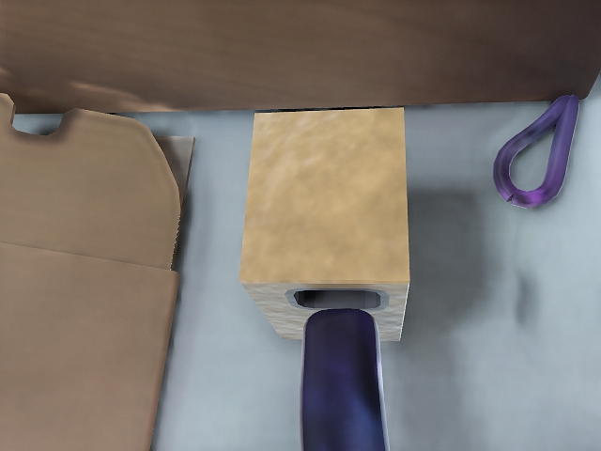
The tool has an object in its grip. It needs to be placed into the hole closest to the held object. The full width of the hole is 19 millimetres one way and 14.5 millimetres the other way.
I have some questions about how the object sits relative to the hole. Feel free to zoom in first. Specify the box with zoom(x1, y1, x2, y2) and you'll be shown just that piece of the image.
zoom(210, 211, 450, 451)
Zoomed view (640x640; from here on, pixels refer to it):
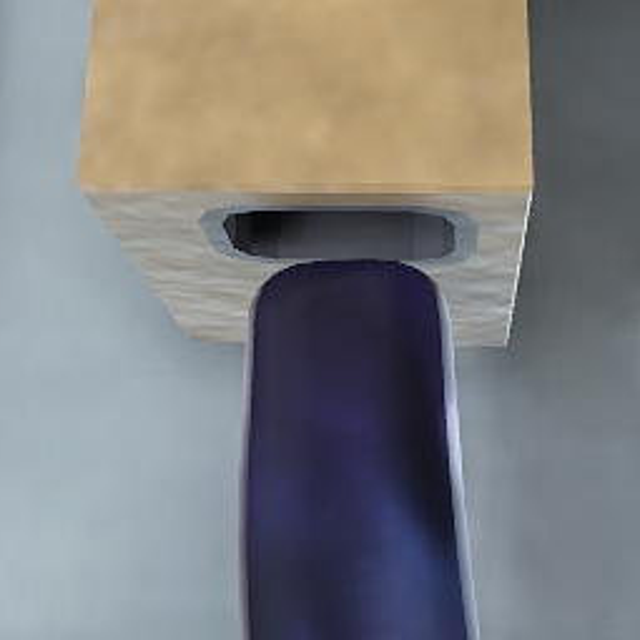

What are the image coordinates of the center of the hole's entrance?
(340, 236)

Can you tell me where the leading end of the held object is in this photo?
(346, 273)

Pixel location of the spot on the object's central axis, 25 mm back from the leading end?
(359, 583)

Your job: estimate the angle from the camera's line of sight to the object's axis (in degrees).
68°

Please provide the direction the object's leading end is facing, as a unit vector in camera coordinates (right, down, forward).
[0.00, -0.86, 0.52]

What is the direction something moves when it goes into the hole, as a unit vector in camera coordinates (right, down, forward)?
[0.05, -0.92, 0.40]

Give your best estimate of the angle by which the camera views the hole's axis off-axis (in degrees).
74°

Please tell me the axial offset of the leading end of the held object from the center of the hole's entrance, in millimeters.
2.3 mm

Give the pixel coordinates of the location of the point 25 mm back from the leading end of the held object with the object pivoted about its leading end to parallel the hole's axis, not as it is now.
(340, 588)

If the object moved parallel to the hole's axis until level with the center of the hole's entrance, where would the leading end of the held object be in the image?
(346, 247)

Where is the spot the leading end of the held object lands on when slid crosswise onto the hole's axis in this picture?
(339, 263)

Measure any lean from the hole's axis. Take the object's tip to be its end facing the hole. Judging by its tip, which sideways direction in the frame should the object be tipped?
Right

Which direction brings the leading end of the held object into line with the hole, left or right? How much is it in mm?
left, 0.6 mm

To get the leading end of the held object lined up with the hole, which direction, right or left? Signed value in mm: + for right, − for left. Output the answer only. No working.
-0.6

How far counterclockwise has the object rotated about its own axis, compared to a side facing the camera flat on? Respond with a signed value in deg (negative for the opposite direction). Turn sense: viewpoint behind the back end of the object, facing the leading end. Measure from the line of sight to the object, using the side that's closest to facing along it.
2

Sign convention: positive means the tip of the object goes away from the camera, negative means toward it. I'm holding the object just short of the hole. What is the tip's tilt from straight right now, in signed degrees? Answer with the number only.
7

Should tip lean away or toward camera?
toward

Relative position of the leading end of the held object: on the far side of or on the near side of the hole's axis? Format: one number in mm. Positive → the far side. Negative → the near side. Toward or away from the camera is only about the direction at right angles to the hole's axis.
3.3

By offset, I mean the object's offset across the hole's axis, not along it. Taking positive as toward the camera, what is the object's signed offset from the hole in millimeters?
-3.3 mm
